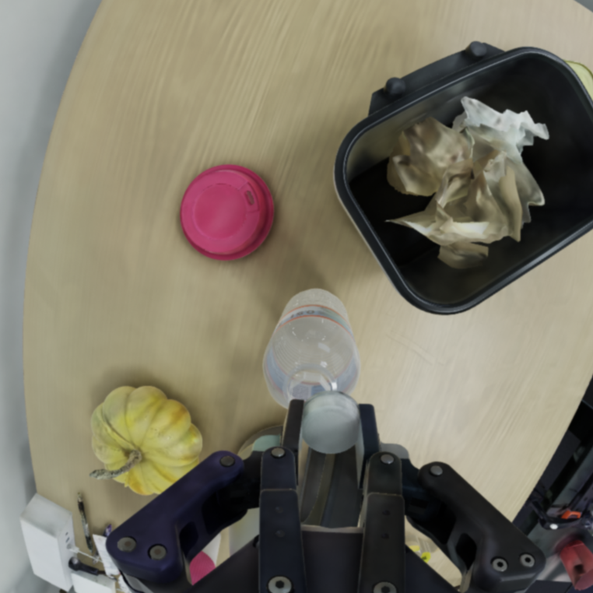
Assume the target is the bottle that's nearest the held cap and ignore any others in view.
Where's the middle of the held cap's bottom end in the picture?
(330, 416)
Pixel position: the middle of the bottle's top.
(309, 397)
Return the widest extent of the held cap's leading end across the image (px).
61
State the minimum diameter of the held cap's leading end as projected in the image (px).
50
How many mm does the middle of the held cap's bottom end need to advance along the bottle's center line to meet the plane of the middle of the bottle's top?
25 mm
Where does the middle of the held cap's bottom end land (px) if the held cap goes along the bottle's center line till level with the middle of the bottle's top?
(329, 394)
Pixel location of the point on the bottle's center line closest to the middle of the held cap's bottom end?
(307, 418)
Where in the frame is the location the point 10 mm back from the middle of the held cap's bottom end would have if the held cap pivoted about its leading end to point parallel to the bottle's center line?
(331, 426)
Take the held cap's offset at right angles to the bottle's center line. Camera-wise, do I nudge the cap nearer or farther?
farther
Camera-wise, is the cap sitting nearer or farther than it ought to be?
nearer
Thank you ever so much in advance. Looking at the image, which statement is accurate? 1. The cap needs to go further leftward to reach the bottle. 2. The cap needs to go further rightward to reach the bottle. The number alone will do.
1
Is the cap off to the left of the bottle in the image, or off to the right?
It's off to the right.
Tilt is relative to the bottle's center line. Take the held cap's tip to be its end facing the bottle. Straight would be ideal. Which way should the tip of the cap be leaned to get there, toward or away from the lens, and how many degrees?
Away from the lens, 7°
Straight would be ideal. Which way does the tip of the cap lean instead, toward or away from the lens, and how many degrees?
Toward the lens, 7°
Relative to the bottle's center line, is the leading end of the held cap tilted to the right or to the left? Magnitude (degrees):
1 degree right
